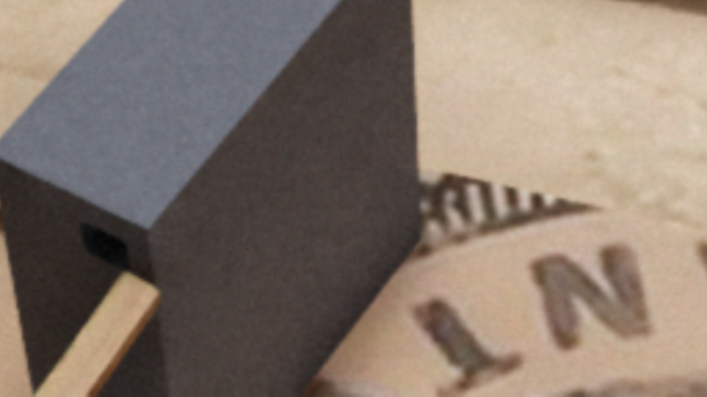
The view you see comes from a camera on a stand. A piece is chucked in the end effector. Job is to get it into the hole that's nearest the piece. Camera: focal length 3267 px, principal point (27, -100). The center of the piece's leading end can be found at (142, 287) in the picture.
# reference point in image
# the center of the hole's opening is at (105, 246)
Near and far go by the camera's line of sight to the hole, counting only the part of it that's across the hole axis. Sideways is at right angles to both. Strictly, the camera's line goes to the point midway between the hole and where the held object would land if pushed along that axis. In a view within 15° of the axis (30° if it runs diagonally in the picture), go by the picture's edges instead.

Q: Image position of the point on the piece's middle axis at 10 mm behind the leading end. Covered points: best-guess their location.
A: (94, 356)
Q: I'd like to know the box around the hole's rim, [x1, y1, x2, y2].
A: [80, 222, 130, 270]
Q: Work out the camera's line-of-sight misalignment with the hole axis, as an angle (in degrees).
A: 61
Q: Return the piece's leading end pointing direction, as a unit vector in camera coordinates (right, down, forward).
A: [0.56, -0.74, 0.37]
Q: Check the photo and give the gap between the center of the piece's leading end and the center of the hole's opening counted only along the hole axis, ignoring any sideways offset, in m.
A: 0.0023
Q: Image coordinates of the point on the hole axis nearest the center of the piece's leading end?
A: (93, 259)
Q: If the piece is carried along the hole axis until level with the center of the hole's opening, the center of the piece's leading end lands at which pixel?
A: (153, 273)
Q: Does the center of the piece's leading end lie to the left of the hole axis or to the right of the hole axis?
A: Right
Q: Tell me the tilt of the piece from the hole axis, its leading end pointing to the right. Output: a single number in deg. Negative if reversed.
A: -5
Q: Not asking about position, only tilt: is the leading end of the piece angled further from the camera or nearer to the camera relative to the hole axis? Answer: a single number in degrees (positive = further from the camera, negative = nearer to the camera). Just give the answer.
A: -11
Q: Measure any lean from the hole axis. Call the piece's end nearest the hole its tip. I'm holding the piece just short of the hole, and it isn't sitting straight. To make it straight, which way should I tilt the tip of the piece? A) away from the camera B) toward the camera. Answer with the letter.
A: A
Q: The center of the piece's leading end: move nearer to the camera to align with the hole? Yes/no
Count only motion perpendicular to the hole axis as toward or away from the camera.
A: No
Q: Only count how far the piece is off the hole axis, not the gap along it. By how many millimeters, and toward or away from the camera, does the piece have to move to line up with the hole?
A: 2.5 mm away from the camera.
